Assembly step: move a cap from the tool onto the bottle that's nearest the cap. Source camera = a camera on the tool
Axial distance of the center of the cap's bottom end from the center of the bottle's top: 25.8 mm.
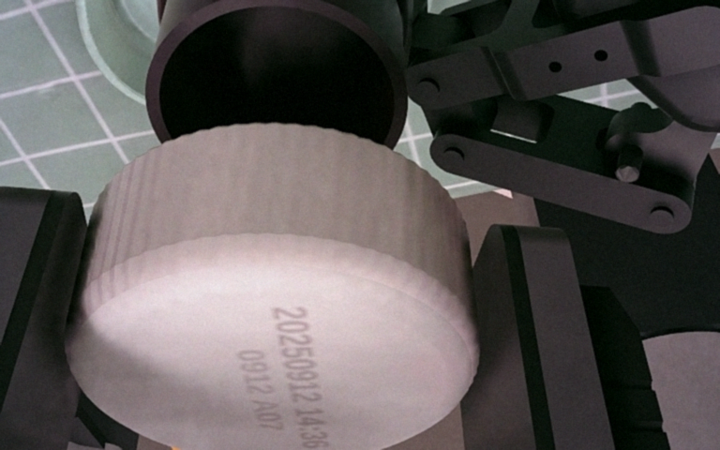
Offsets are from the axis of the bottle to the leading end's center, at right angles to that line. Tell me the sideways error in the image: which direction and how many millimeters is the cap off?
Right, 1.8 mm
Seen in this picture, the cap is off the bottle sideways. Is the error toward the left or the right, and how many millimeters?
Toward the right, 1.8 mm
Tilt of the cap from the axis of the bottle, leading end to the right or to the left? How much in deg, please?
0.4° left
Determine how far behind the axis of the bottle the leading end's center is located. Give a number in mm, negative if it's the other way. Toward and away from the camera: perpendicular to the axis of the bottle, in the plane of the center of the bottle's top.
0.3
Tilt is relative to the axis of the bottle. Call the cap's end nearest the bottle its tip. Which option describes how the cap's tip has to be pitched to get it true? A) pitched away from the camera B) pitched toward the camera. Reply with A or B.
A
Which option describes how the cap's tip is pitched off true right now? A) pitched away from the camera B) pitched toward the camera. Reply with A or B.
B
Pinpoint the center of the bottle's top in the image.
(278, 110)
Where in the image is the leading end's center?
(282, 256)
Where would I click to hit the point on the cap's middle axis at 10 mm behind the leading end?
(277, 333)
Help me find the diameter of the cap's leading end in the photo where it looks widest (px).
379
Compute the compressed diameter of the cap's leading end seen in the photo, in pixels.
231
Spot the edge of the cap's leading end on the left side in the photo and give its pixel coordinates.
(90, 244)
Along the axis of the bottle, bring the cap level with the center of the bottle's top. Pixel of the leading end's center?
(291, 113)
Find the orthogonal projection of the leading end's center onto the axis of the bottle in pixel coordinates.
(266, 253)
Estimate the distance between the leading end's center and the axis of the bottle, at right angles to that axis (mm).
1.8
